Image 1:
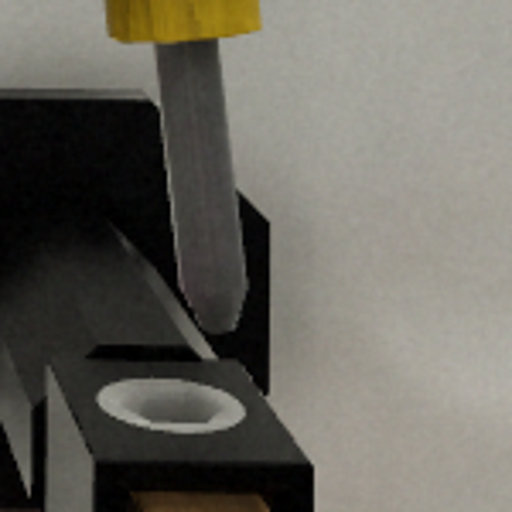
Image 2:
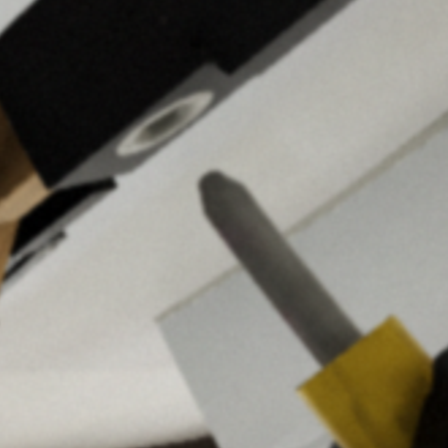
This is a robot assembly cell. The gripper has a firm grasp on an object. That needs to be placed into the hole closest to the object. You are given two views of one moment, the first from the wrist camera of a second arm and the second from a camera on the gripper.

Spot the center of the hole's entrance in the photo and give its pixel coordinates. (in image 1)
(170, 404)
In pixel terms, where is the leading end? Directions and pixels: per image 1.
(218, 330)
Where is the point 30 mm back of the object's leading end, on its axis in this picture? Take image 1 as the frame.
(182, 16)
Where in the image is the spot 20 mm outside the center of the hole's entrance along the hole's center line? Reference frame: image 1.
(172, 198)
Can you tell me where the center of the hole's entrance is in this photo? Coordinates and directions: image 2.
(165, 124)
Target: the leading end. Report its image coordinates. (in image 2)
(206, 176)
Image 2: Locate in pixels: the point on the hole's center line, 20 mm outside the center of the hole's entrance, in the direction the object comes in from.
(254, 260)
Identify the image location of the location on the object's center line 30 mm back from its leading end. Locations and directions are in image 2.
(353, 363)
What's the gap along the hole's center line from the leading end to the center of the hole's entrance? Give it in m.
0.008 m
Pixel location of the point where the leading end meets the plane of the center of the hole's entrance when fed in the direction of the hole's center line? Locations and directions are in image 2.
(174, 127)
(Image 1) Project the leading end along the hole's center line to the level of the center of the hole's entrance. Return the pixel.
(217, 410)
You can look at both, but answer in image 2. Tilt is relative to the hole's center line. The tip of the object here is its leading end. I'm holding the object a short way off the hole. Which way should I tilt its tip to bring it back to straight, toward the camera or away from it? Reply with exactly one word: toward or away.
toward
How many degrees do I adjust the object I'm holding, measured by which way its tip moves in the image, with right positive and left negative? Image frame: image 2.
4°
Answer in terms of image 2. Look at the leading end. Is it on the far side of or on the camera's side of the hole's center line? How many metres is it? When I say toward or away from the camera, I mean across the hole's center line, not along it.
far side, 0.004 m
